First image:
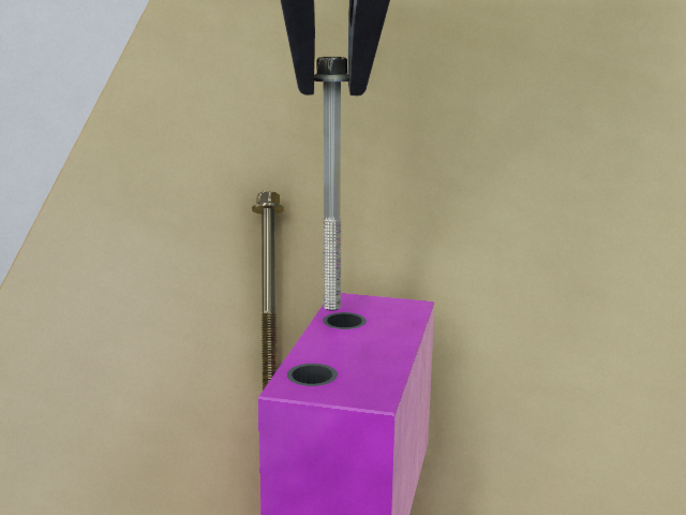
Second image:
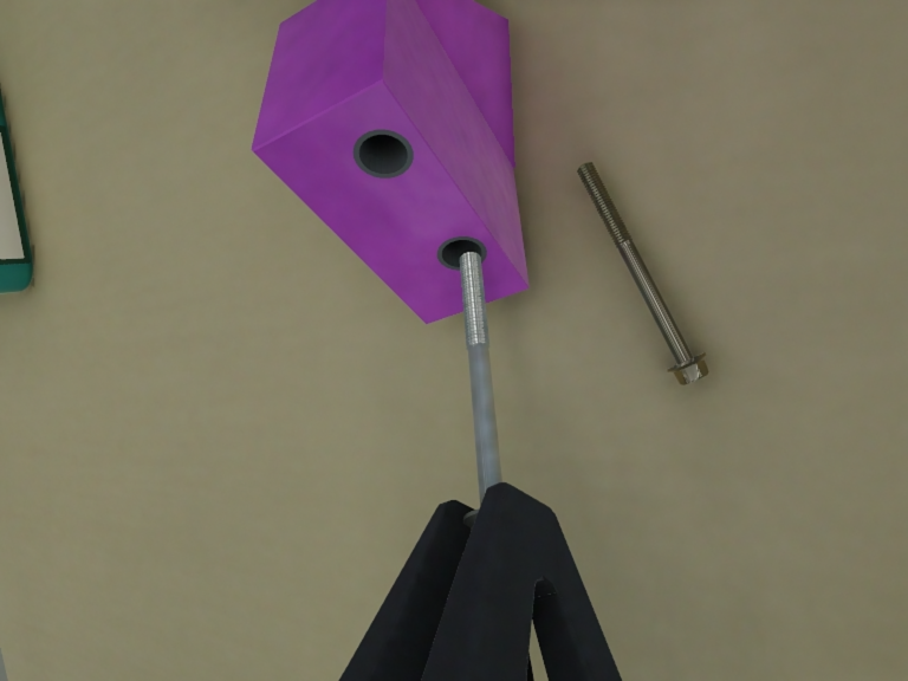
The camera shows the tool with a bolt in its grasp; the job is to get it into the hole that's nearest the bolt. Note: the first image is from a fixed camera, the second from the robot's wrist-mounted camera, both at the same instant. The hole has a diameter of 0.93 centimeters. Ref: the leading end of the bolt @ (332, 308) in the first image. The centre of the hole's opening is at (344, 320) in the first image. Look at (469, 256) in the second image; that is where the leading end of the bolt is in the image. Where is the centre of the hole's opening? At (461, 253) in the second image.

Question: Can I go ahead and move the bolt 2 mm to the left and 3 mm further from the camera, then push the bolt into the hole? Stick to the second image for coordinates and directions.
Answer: Yes. It's already straight, so go ahead.

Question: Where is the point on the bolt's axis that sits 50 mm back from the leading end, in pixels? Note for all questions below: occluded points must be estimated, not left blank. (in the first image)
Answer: (332, 115)

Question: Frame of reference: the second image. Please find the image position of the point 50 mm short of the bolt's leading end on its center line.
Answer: (489, 469)

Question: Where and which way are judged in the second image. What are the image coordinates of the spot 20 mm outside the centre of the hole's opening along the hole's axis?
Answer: (465, 324)

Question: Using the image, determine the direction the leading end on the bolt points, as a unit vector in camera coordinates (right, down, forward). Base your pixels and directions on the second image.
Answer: [-0.05, -0.83, 0.55]

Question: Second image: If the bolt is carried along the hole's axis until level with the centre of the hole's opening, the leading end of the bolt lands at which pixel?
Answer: (469, 244)

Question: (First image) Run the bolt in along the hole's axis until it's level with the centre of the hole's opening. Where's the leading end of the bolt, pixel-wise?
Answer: (331, 322)
